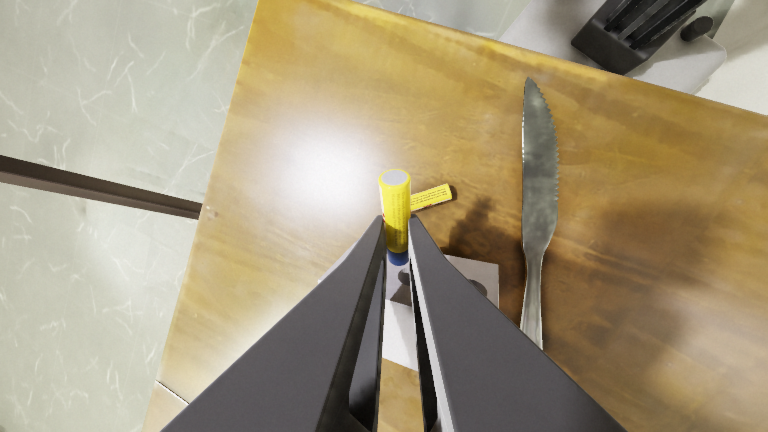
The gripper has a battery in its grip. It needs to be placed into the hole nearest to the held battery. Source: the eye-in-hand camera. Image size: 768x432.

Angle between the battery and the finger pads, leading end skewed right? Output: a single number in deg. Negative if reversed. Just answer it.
0
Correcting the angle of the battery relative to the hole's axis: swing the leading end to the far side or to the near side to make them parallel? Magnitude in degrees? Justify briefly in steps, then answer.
If it were straight, the battery would be seen about 53° from end-on
It's seen about 34° from end-on
Its back end leans 53 - 34 = 19° to the near side, so its leading end points to the far side
Answer: 19° to the near side
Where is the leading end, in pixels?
(399, 257)
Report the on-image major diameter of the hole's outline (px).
29
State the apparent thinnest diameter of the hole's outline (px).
19
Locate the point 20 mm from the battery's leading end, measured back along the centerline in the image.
(397, 228)
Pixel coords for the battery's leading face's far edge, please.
(399, 248)
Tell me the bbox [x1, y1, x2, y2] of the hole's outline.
[397, 266, 426, 286]
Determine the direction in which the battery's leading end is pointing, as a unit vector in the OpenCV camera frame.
[0.08, 0.70, 0.71]
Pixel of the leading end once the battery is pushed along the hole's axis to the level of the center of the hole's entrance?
(399, 277)
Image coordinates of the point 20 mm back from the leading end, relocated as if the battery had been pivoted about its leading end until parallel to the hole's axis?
(397, 218)
